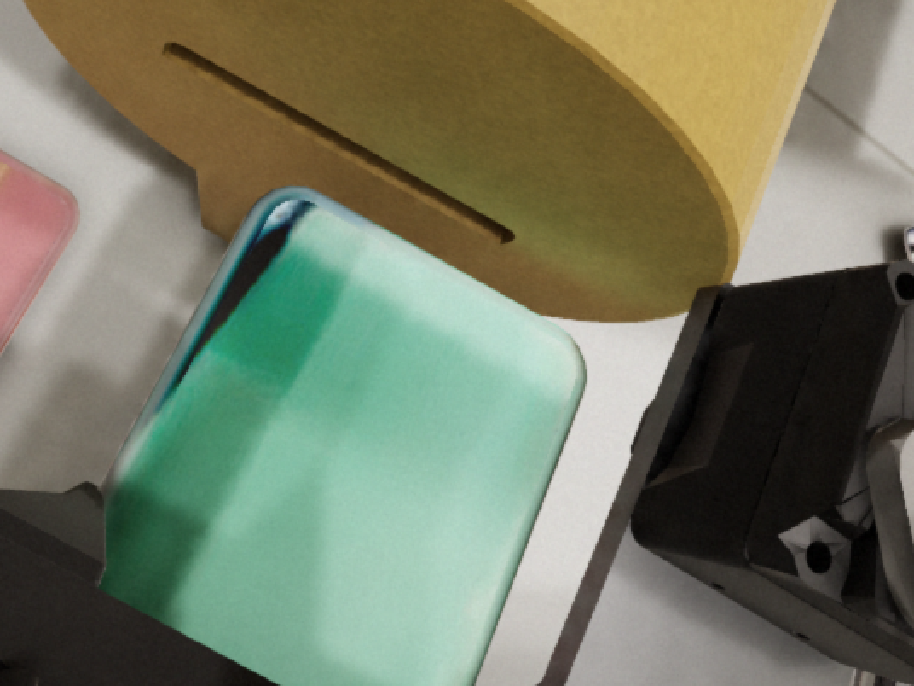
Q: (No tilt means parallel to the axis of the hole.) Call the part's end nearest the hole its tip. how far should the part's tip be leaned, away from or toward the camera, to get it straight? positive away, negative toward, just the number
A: -4°

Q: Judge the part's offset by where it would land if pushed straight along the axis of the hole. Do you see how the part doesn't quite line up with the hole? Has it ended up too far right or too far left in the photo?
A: It's ended up too far right.

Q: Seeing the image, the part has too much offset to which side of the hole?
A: The right

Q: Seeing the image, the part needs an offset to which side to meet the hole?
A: The left

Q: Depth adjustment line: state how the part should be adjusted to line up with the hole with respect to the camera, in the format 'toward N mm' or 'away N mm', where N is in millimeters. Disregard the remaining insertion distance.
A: toward 10.3 mm

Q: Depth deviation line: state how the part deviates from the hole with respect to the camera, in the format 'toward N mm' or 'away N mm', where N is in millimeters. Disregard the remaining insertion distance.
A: away 10.3 mm

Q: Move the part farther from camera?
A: No
